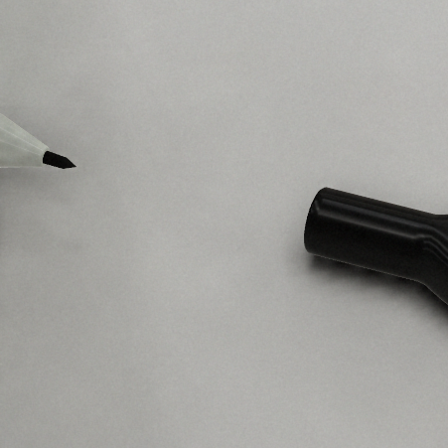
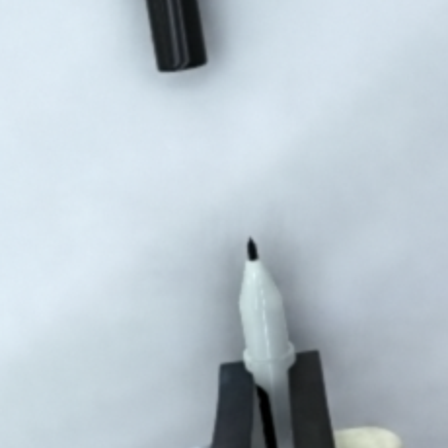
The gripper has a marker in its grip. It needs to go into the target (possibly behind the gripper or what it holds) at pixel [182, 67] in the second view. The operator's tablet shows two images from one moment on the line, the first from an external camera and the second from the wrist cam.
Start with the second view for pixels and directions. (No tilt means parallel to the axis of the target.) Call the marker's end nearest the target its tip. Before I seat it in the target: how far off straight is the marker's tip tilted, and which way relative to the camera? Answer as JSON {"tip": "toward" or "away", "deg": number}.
{"tip": "away", "deg": 5}
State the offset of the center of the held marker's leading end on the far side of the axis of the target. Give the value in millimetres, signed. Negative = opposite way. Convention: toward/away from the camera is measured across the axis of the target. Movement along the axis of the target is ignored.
-7
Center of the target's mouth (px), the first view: (315, 219)
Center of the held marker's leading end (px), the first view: (77, 166)
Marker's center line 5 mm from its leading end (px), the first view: (45, 157)
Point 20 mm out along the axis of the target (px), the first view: (189, 188)
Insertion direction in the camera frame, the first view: [0.95, 0.23, -0.21]
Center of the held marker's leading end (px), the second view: (249, 235)
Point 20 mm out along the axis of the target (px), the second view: (200, 165)
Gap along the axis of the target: 34 mm
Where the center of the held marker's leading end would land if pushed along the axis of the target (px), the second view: (222, 66)
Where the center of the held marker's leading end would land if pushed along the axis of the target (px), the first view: (293, 221)
